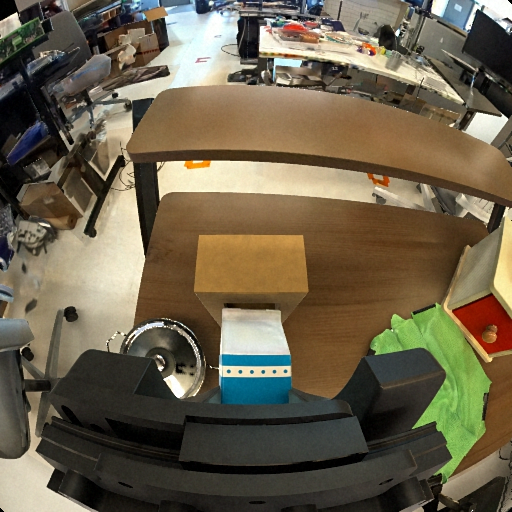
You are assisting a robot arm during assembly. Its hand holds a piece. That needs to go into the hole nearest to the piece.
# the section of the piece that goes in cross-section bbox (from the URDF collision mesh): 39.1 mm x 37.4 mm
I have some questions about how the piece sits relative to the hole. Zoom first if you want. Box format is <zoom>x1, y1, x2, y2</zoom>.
<zoom>160, 210, 380, 430</zoom>
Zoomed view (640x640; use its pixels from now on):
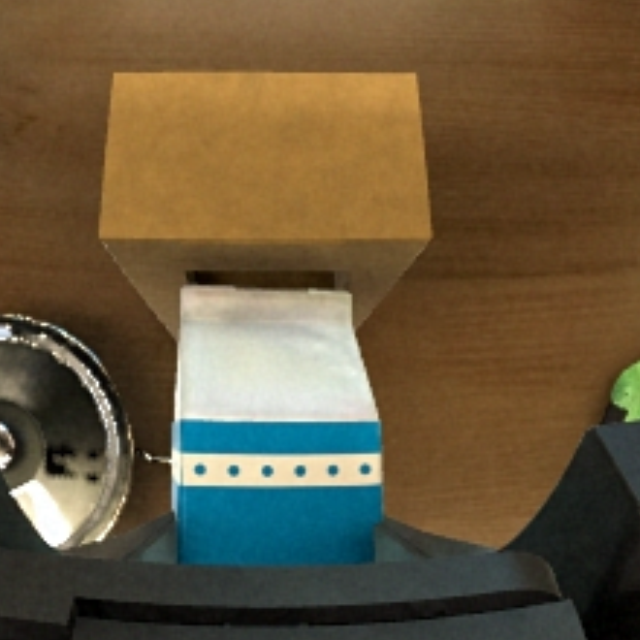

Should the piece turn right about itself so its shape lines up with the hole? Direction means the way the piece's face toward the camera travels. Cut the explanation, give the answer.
no

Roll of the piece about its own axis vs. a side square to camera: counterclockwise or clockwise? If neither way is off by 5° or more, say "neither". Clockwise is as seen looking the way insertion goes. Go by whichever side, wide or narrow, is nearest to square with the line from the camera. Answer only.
clockwise

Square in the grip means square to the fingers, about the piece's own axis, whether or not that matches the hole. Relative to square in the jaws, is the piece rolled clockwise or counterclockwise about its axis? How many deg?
8° clockwise

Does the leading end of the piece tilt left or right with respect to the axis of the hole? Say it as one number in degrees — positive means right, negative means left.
0

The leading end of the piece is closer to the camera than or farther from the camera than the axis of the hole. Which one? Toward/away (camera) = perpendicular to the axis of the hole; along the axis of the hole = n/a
closer

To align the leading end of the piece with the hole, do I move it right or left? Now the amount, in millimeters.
0 mm

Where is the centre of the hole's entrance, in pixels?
(266, 288)

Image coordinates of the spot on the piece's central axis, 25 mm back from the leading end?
(267, 399)

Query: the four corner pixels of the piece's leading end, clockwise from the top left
(183, 283), (350, 288), (346, 290), (182, 286)

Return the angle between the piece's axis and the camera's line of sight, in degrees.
78

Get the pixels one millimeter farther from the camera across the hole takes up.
0.8

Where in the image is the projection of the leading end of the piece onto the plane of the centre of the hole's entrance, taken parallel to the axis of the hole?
(266, 265)
